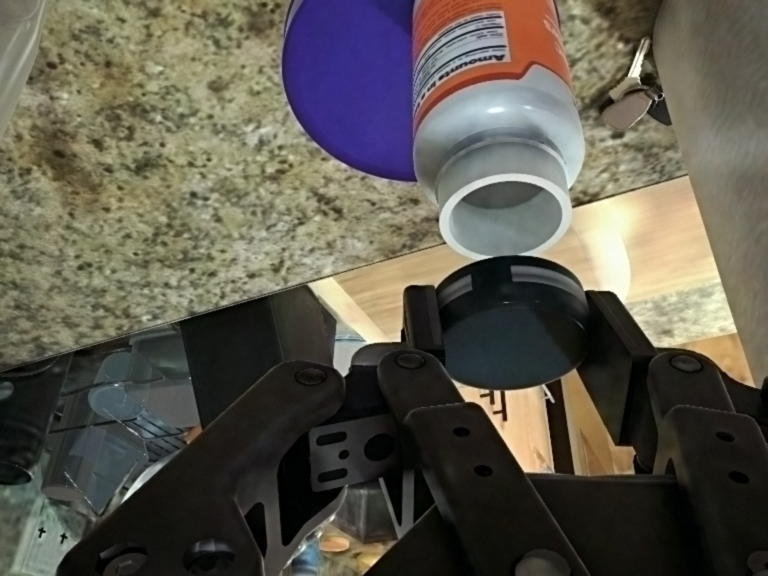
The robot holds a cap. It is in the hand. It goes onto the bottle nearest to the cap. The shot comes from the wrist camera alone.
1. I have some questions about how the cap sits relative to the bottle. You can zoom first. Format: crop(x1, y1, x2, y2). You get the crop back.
crop(360, 120, 680, 440)
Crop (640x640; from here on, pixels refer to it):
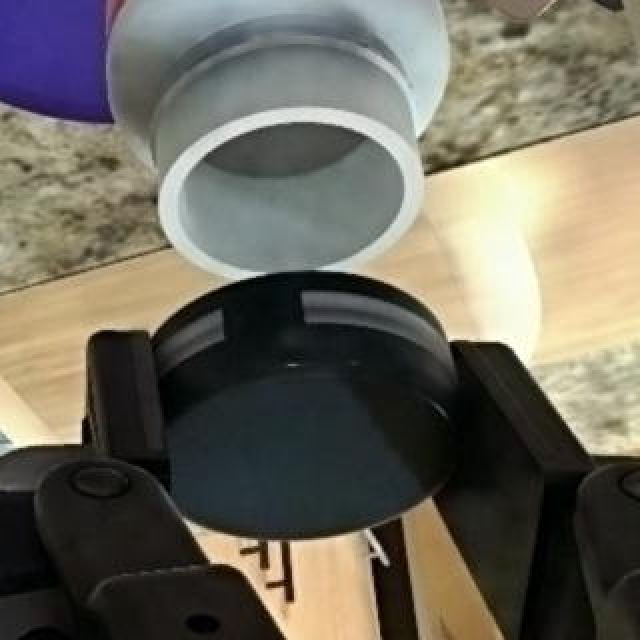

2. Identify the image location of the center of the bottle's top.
(289, 202)

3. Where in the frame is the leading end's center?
(290, 371)

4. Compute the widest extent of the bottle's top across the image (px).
269 px

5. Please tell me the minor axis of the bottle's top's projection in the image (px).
174 px

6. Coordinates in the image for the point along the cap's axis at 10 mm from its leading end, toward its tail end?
(299, 436)

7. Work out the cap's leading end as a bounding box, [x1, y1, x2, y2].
[136, 268, 447, 457]

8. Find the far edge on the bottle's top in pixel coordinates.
(297, 284)

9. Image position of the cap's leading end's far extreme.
(300, 456)

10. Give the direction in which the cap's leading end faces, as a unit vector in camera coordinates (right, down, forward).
[0.01, -0.78, 0.63]

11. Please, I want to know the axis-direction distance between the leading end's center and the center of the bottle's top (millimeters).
28 mm

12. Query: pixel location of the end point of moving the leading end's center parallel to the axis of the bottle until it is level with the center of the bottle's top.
(273, 202)

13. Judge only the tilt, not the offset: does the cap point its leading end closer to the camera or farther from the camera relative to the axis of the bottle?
farther

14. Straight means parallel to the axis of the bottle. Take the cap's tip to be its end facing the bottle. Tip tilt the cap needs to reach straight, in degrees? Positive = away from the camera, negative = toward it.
-2°

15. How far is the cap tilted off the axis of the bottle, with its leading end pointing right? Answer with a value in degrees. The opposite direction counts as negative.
-1

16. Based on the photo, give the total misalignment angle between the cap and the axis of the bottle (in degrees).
3°

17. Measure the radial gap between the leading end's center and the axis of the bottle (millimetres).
2 mm
